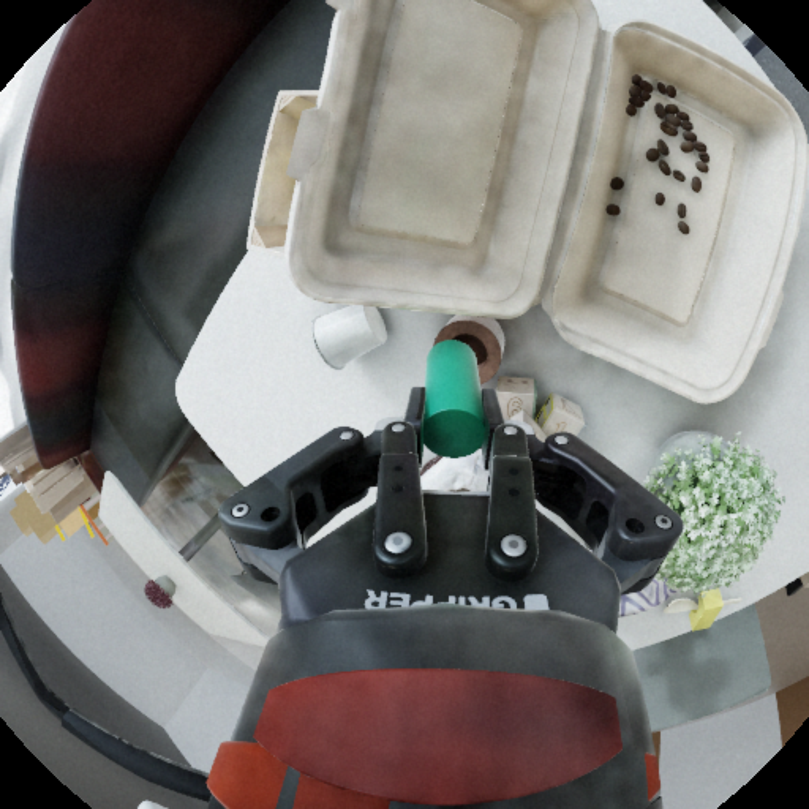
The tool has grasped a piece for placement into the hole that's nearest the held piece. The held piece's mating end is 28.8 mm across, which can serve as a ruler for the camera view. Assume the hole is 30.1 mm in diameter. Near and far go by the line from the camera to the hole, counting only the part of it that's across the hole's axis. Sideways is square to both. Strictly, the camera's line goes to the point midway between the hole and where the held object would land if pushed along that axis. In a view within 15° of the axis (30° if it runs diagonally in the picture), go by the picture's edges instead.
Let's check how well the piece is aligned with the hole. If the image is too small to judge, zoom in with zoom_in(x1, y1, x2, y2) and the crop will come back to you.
zoom_in(340, 290, 530, 480)
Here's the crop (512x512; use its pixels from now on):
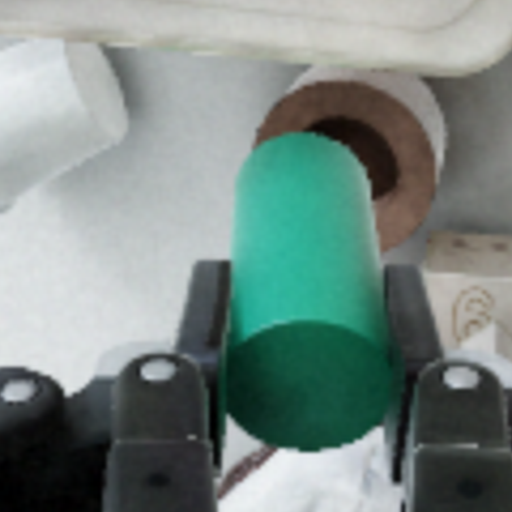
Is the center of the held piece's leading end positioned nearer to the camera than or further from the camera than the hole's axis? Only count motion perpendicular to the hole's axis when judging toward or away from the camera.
Nearer
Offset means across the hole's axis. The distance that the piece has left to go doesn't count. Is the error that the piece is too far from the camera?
No
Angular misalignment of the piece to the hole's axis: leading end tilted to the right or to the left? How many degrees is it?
Left, 16°
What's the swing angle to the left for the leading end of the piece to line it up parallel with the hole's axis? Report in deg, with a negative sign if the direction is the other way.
-16
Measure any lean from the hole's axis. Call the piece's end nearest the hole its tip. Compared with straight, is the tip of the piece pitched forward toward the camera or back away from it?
The tip is pitched forward toward the camera.
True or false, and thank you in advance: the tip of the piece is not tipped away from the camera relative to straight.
True
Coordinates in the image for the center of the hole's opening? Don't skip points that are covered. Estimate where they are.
[342, 172]
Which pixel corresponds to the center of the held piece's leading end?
[301, 193]
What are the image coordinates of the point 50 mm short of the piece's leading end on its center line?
[305, 346]
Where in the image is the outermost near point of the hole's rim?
[369, 124]
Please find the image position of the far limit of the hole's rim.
[316, 218]
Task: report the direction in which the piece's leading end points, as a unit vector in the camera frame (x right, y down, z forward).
[0.10, -0.60, 0.79]
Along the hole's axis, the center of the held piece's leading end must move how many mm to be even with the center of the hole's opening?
Unclear at this size: about 41 to 67 mm. A closer look would help.
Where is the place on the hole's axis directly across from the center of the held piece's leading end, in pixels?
[304, 245]
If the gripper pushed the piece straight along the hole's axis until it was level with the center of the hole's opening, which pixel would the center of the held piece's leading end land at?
[340, 128]
